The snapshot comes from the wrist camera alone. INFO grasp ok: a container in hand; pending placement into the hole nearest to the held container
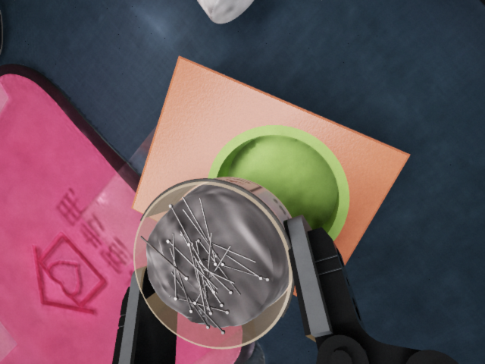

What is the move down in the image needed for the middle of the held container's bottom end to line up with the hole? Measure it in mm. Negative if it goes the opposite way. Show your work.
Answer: Leading end at [229, 246], hole at [273, 198]
Gap along the axis ≈ 30.3 mm
Pushed straight in, it lands at [247, 222]
Its miss has a component of 26.4 px down in the image
Scale that way ≈ 1.91 px/mm
Offset = 26.4 / 1.91 = 13.8 mm
Answer: -13.8

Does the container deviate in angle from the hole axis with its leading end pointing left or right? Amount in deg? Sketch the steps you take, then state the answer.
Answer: Leading end at [229, 246]
30 mm back along its center line: [200, 272]
If it were straight, that would be at [201, 283]
The difference has a component of 1.8 px left
At about 2.9 px/mm, that's 1.8 / 2.9 = 0.6 mm
Its back end leans asin(0.6 / 30) = 1° that way, so its leading end points right
Answer: Right, 1°

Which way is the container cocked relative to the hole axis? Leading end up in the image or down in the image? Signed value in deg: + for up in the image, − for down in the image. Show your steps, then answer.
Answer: Leading end at [229, 246]
30 mm back along its center line: [200, 272]
If it were straight, that would be at [201, 283]
The difference has a component of 10.4 px up in the image
At about 2.82 px/mm, that's 10.4 / 2.82 = 3.7 mm
Its back end leans asin(3.7 / 30) = 7° that way, so its leading end points down in the image
Answer: -7

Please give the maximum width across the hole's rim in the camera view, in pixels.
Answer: 126 px

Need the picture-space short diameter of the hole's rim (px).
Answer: 119 px

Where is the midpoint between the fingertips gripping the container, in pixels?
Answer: [223, 258]

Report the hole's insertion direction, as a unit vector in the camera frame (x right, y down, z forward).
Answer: [0.26, -0.20, 0.94]

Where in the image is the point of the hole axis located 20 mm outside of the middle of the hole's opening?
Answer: [265, 209]

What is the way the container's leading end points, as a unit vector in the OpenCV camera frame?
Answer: [0.28, -0.08, 0.96]

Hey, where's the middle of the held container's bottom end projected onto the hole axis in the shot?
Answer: [260, 217]

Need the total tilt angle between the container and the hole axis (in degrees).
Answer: 7°
